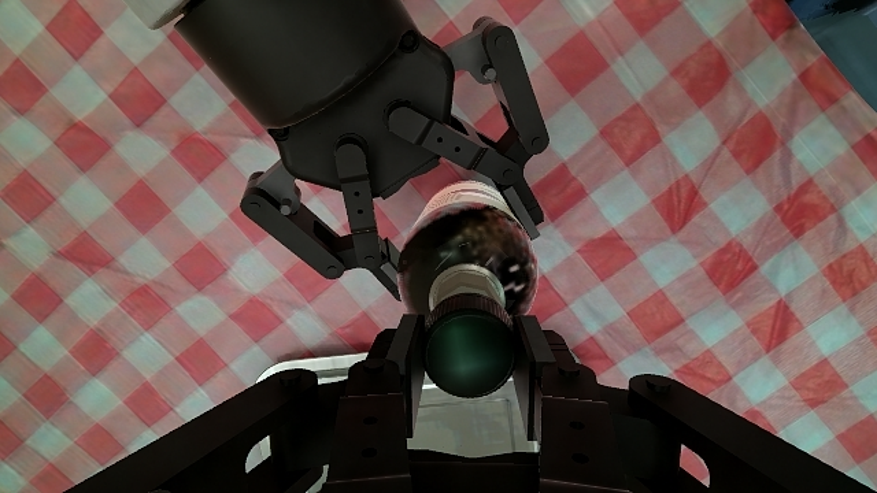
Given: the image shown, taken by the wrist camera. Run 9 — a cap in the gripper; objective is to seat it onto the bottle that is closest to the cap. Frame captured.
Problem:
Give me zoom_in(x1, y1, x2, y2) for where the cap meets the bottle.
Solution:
zoom_in(410, 250, 560, 400)
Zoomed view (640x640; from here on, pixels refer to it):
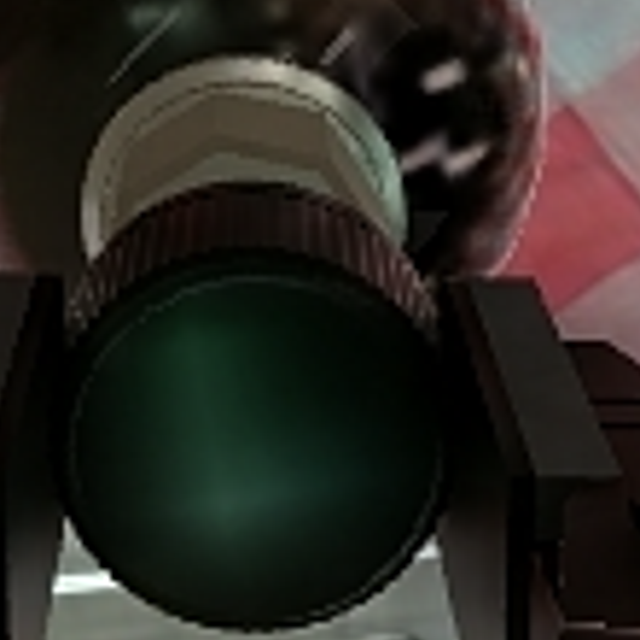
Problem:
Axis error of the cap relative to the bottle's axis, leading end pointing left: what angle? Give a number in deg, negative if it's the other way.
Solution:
0
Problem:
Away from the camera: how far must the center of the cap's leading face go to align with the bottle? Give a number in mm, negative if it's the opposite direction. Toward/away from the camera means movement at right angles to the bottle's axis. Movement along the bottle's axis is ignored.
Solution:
-4.3
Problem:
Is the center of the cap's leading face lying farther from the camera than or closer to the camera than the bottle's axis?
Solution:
farther
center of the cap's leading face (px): (250, 359)
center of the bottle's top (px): (243, 278)
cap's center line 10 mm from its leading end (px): (251, 410)
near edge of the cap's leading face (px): (248, 177)
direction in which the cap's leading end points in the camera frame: [0.05, -0.20, 0.98]
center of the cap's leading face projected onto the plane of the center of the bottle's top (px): (250, 328)
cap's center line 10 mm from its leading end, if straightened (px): (251, 412)
